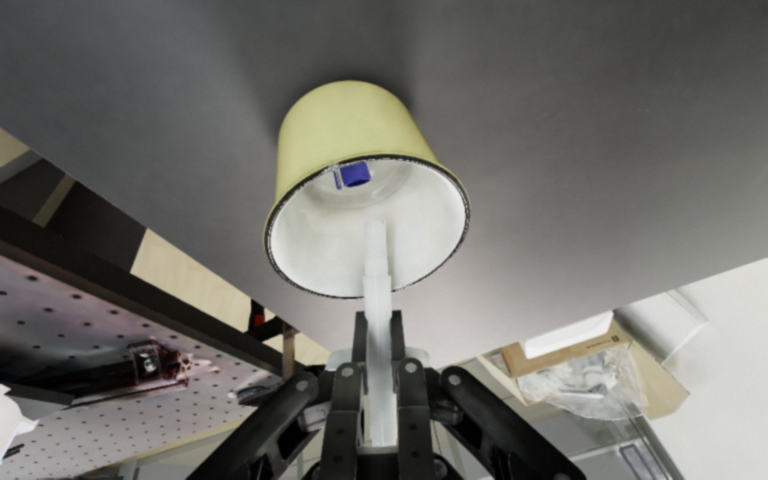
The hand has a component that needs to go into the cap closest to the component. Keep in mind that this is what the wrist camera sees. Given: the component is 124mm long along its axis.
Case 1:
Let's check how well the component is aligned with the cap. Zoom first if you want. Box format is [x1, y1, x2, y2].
[250, 140, 430, 320]
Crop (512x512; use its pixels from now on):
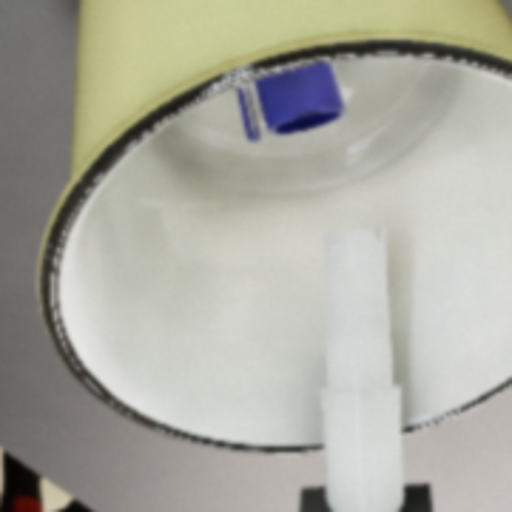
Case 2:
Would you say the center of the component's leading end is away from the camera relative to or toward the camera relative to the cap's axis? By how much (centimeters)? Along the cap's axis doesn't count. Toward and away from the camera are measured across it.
Can't tell exactly from this view: somewhere between 0.20 cm toward and 1.00 cm away. A closer look or another angle would help.
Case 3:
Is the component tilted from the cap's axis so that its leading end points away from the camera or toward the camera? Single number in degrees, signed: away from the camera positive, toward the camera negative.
0
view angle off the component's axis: 86 degrees
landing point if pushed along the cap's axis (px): (323, 118)
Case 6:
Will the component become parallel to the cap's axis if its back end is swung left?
no
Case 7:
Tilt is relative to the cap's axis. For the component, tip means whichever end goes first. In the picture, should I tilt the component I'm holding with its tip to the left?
Yes
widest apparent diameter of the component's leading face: 61 px
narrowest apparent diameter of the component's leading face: 5 px
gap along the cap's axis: 2.27 cm
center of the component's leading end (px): (353, 231)
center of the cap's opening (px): (307, 122)
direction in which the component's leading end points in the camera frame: [-0.04, -1.00, 0.02]
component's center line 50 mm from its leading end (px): (365, 491)
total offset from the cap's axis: 0.32 cm
